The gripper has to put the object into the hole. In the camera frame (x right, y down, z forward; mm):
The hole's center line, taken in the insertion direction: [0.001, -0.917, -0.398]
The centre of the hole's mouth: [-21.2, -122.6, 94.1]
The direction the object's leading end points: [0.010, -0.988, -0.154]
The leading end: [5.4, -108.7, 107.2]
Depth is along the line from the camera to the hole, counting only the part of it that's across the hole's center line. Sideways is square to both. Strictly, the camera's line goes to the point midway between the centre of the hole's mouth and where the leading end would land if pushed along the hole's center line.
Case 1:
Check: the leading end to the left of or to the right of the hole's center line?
Right
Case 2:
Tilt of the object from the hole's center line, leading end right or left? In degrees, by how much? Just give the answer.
Right, 1.4°
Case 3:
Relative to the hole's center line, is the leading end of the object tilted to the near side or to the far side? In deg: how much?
Far side, 14.6°
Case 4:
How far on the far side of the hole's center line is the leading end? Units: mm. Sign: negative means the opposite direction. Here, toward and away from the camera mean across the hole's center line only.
4.9
